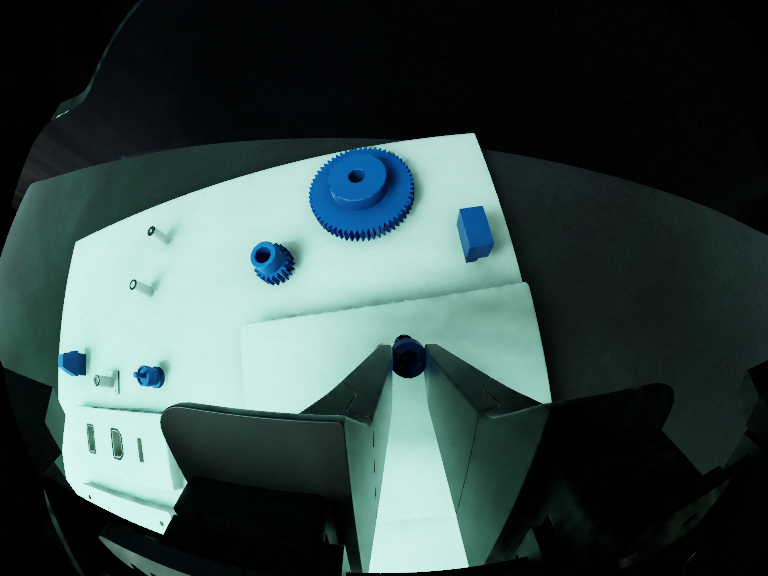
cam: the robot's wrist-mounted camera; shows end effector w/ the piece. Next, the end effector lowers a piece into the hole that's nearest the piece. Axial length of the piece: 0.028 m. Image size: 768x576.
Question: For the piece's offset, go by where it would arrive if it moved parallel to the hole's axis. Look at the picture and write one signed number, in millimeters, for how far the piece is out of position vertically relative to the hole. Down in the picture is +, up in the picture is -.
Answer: -1.9 mm
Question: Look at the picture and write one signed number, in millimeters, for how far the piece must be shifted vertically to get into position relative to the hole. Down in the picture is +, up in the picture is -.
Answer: +1.9 mm
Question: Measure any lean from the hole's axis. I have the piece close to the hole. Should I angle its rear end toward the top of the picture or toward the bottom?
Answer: Top
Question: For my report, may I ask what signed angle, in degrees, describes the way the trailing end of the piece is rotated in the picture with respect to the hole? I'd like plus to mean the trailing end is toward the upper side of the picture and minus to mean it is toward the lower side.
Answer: -18.6°
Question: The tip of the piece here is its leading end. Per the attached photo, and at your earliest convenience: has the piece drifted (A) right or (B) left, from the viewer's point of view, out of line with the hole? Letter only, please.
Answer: A
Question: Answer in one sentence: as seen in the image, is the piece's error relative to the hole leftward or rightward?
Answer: Its error is rightward.
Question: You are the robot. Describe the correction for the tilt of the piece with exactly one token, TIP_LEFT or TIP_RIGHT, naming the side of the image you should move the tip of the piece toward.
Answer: TIP_RIGHT
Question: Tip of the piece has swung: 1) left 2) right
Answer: 1
